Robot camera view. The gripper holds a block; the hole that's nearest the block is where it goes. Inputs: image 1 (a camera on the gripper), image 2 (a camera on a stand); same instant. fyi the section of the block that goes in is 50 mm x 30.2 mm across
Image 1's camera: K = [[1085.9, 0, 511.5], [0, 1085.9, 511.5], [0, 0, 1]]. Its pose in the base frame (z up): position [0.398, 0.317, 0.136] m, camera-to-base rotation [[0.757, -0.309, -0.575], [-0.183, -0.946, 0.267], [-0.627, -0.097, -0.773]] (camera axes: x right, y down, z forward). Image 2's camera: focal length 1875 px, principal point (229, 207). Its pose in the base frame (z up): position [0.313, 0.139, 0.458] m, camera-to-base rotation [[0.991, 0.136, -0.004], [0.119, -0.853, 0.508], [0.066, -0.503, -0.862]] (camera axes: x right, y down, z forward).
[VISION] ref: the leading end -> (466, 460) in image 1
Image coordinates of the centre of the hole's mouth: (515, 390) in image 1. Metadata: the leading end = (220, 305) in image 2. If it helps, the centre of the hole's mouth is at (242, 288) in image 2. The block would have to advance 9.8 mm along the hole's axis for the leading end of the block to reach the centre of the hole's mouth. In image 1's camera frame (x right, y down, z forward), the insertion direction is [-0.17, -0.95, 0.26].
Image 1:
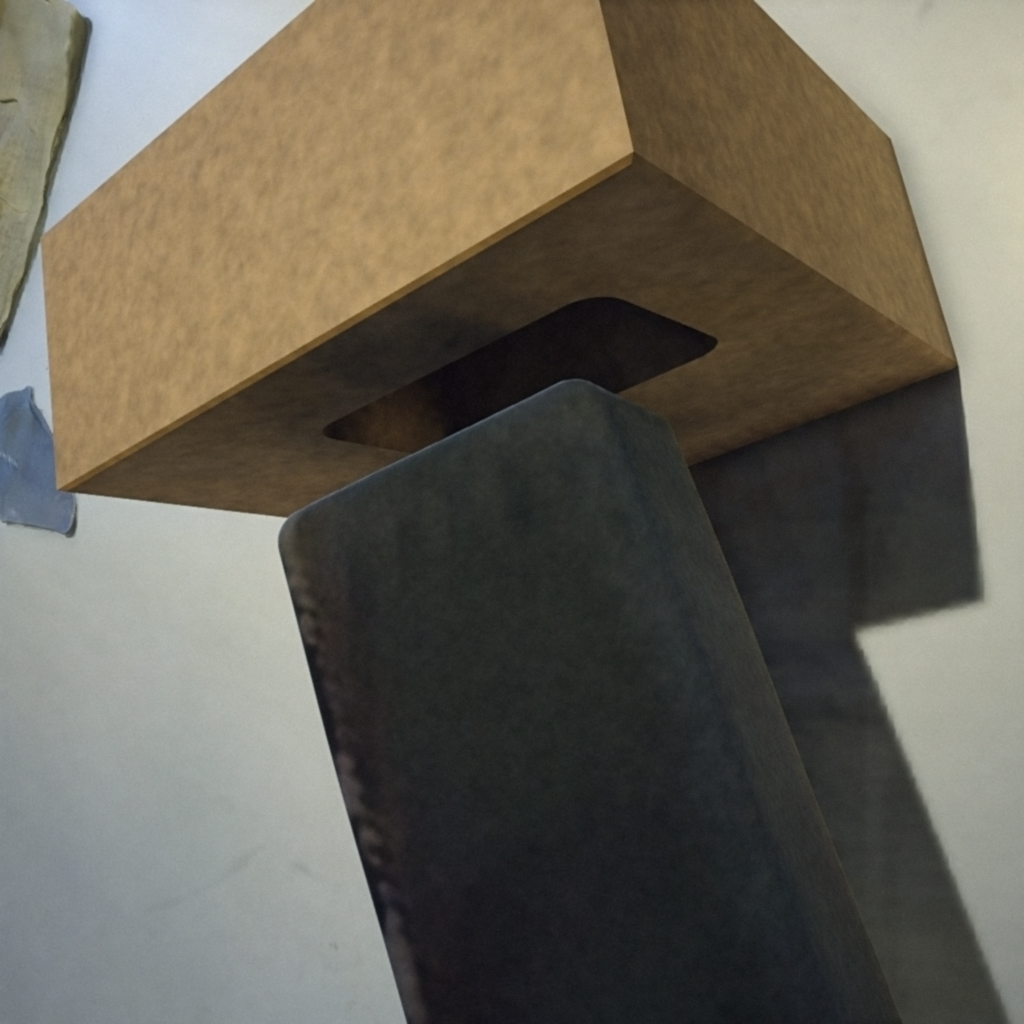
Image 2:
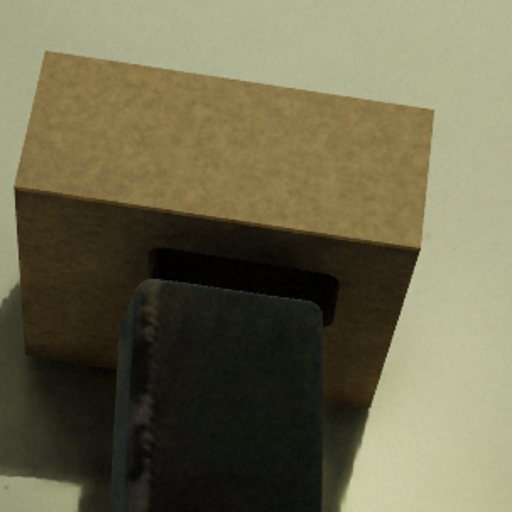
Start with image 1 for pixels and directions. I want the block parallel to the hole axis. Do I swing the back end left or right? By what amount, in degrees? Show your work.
Leading end at (466, 460)
50 mm back along its center line: (585, 831)
If it were straight, that would be at (531, 845)
The difference has a component of 55.9 px right
At about 8.2 px/mm, that's 55.9 / 8.2 = 6.8 mm
Its back end leans asin(6.8 / 50) = 8° that way, so its leading end points left
So: left, 8°
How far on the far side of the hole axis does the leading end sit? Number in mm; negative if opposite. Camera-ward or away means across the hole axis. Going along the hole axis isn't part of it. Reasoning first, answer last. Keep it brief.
Image 1: leading end at (466, 460), hole at (515, 390)
Image 2: leading end at (220, 305), hole at (242, 288)
Let g be the gap along the axis, d the offset away from image 1's camera, and s the offset to the right in image 1
s ≈ -8.3 mm
In image 1 it looks 8.1 mm out along the axis: 0.93 g + 0.36 d + 0.01 s = 8.1
In image 2 it looks -5.0 mm across the axis (right is positive): -0.6 d + 0.8 s = -5.0
Solving: g = 9.9 mm, d = -2.7 mm
So: -2.7
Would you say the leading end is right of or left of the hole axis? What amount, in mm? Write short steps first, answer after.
Leading end at (466, 460), hole at (515, 390)
Gap along the axis ≈ 9.8 mm
Pushed straight in, it lands at (454, 393)
Its miss has a component of 60.6 px left
Scale that way ≈ 7.27 px/mm
Offset = 60.6 / 7.27 = 8.3 mm
So: left, 8.3 mm
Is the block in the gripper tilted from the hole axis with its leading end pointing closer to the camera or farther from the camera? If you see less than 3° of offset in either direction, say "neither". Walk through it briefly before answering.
If it were straight, the block would be seen about 72° from end-on
It's seen about 71° from end-on
Its back end leans 72 - 71 = 1° closer to the camera, so its leading end points farther from the camera
So: neither
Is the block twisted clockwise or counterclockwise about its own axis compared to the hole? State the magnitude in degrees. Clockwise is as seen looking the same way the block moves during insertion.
clockwise, 11°
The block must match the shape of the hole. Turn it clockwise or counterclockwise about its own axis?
counterclockwise
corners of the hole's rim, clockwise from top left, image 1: (309, 434), (600, 285), (729, 344), (456, 463)
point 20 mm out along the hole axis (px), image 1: (541, 527)
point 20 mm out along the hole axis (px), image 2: (232, 356)
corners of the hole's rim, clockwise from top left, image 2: (149, 245), (344, 275), (330, 329), (145, 301)
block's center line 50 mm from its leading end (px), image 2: (214, 491)
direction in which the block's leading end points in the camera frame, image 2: [0.02, -0.90, 0.44]
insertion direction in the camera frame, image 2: [0.14, -0.85, 0.51]
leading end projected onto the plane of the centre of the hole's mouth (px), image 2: (225, 272)
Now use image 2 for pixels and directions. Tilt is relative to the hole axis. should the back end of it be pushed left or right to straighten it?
left
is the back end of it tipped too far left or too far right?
right
